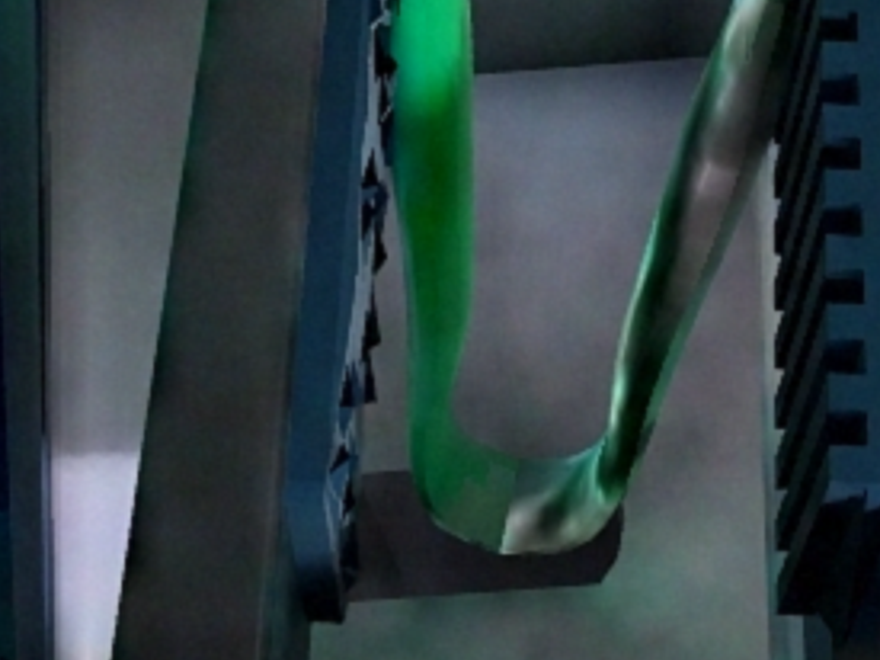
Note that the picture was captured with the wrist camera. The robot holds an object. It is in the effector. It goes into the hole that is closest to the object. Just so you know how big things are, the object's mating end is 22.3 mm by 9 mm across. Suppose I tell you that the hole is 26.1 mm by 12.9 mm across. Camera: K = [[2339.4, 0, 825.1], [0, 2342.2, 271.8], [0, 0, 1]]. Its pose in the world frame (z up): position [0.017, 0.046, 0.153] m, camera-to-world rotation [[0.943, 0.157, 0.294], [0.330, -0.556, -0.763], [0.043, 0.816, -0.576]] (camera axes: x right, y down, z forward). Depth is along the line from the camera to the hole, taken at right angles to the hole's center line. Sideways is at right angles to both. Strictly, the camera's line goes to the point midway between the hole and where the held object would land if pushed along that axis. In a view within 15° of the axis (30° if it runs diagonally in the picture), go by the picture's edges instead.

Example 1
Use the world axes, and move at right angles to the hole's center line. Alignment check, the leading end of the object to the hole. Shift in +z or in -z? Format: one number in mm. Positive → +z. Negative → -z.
0
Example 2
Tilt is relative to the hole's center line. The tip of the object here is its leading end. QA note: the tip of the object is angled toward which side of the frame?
Left
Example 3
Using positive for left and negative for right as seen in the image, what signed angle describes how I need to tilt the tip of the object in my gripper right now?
-13°
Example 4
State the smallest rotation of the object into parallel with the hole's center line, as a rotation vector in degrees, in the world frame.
[-1, 0, 14]
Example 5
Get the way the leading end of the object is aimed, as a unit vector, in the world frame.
[0.15, -0.99, -0.02]
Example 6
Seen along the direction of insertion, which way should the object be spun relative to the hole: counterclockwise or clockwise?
It should be spun counterclockwise.
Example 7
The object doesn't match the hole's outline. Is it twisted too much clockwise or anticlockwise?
clockwise
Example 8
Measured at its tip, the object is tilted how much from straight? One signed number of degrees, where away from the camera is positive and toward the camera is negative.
+6°
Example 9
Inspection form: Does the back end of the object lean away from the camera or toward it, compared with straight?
The back end leans 6° toward the camera.
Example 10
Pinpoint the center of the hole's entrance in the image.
[476, 527]
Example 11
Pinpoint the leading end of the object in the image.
[512, 513]
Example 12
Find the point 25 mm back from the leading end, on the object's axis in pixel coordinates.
[535, 361]
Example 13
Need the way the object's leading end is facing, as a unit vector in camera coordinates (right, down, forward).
[-0.18, 0.56, 0.81]
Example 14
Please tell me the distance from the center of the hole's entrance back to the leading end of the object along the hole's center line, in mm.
2
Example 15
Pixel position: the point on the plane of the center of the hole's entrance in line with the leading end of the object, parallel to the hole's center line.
[516, 526]
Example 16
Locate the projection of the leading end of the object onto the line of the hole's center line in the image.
[471, 514]
